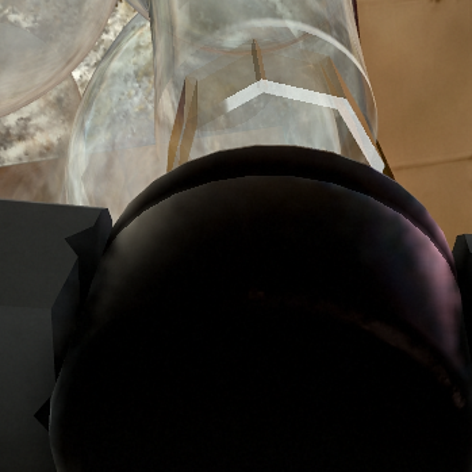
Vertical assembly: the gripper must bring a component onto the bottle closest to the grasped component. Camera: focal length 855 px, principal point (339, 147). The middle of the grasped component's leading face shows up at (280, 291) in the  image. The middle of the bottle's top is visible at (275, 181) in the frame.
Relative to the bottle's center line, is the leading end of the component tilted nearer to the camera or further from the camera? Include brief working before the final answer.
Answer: If it were straight, the component would be seen about 36° from end-on
It's seen about 42° from end-on
Its tail end leans 42 - 36 = 6° further from the camera, so its leading end points nearer to the camera
Answer: nearer
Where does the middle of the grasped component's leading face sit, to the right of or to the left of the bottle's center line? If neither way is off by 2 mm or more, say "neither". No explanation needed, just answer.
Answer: neither
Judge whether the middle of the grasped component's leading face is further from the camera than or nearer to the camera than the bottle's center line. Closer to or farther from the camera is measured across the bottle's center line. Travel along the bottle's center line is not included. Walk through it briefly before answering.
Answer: Leading end at (280, 291), bottle at (275, 181)
Gap along the axis ≈ 23.9 mm
Pushed straight on, it lands at (261, 164)
Its miss has a component of 19.3 px nearer to the camera
Scale that way ≈ 8.02 px/mm
Offset = 19.3 / 8.02 = 2.4 mm
Answer: nearer
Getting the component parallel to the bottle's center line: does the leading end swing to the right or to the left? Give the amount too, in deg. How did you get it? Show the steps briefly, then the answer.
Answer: Leading end at (280, 291)
10 mm back along its center line: (272, 381)
If it were straight, that would be at (291, 370)
The difference has a component of 21.1 px to the left
At about 13.48 px/mm, that's 21.1 / 13.48 = 1.6 mm
Its tail end leans asin(1.6 / 10) = 9° that way, so its leading end points to the right
Answer: left, 9°
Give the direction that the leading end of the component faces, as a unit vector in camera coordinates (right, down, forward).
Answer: [0.00, -0.53, 0.85]
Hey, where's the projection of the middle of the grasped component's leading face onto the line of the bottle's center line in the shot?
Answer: (298, 312)
